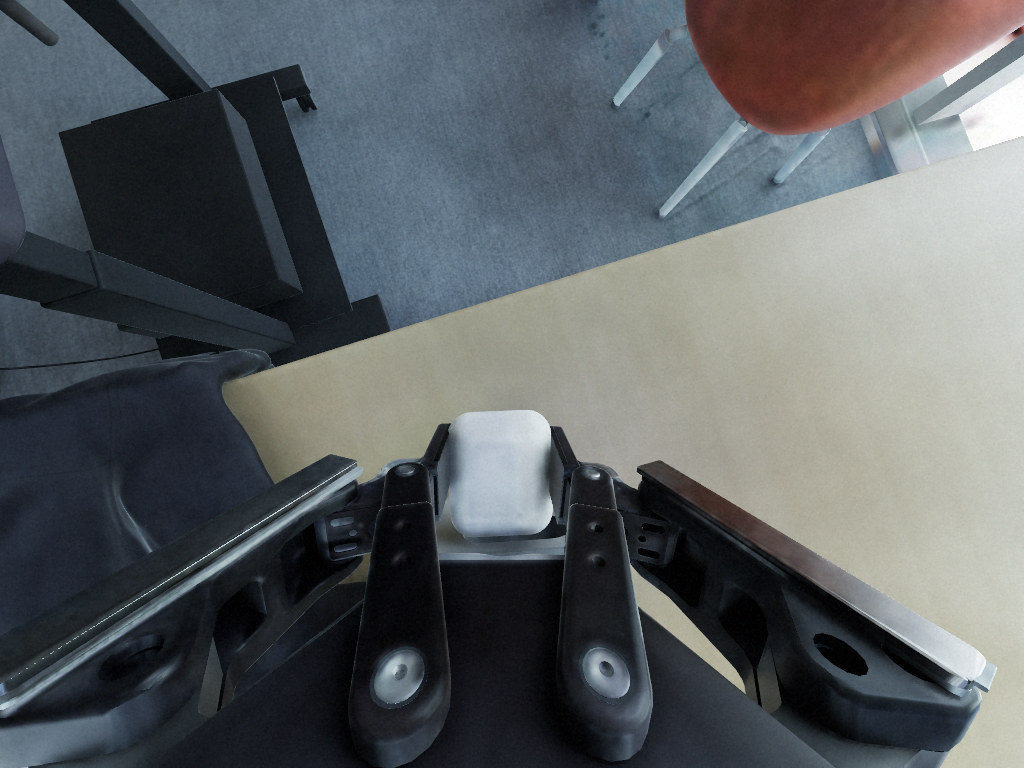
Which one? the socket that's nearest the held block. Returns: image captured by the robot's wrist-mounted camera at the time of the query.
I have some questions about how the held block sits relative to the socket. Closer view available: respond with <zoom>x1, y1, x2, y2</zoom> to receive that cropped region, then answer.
<zoom>330, 300, 630, 600</zoom>
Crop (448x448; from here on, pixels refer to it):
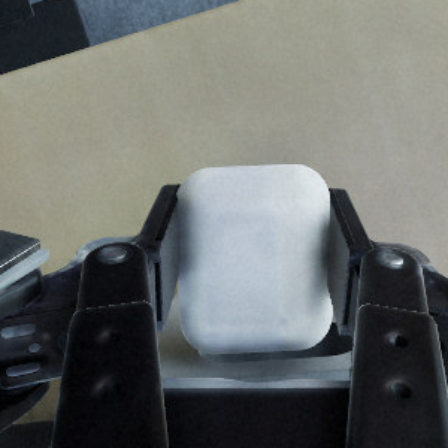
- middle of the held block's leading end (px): (257, 345)
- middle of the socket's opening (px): (279, 340)
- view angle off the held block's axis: 60.1 deg
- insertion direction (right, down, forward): [0.05, 1.00, -0.06]
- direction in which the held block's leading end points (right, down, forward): [0.03, 1.00, 0.09]
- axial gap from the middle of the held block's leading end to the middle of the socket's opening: 1 mm
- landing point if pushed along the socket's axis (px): (257, 349)
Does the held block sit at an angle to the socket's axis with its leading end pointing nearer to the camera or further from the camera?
further
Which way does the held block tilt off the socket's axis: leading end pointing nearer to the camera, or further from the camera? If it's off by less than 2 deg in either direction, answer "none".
further
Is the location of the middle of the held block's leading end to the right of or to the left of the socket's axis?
left
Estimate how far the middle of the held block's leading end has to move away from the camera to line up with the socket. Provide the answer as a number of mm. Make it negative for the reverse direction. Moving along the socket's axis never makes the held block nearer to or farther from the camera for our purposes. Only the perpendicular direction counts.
6
